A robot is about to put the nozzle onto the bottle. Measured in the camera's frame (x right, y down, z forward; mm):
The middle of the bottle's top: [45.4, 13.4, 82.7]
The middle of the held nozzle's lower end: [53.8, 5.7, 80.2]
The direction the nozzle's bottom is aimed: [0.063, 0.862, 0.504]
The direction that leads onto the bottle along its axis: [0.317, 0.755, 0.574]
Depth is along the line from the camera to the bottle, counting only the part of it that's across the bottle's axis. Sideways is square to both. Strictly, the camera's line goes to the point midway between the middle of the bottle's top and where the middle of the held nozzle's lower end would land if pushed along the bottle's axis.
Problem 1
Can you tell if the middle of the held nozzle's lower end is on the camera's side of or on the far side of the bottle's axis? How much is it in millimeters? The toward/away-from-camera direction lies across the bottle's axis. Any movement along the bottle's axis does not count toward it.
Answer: far side, 7.0 mm

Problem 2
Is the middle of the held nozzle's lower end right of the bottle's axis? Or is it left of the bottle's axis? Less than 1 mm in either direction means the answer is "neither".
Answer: right

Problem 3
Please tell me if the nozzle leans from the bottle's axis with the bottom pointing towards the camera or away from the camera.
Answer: towards

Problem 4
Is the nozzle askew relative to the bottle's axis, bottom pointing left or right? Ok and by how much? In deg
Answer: left, 10.0 degrees
